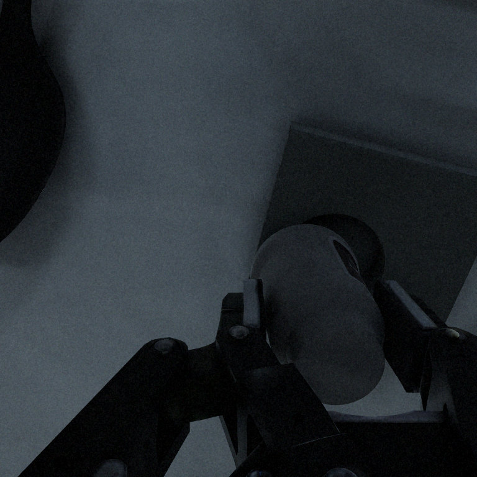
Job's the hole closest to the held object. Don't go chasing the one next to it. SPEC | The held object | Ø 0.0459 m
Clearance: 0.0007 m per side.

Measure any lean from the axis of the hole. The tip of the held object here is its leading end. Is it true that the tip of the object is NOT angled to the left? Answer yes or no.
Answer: no

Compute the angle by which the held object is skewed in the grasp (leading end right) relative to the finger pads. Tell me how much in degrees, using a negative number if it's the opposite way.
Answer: 0

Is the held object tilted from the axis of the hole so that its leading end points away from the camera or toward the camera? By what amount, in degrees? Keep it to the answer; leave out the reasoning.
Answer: away, 1 degree

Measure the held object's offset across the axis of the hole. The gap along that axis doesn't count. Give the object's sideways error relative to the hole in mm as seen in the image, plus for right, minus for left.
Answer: -13.0 mm

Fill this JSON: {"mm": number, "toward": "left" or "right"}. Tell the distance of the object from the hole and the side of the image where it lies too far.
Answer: {"mm": 13.0, "toward": "left"}

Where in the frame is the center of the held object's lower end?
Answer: (302, 274)

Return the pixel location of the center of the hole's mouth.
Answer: (331, 263)

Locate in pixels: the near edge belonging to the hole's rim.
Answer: (327, 213)

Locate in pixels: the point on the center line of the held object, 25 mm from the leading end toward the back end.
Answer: (311, 299)

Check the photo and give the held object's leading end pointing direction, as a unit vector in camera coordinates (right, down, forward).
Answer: [0.00, -0.30, 0.95]

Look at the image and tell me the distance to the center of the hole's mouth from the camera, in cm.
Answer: 21.2 cm

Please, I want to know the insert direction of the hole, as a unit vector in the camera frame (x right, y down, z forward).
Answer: [0.12, -0.34, 0.93]

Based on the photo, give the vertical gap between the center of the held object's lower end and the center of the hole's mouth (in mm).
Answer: 13.0 mm

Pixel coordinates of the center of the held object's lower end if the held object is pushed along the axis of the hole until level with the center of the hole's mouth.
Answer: (302, 262)

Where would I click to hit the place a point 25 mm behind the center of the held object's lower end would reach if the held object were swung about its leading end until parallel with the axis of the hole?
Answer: (303, 301)

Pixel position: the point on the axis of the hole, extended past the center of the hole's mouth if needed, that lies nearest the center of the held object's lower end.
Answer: (333, 275)
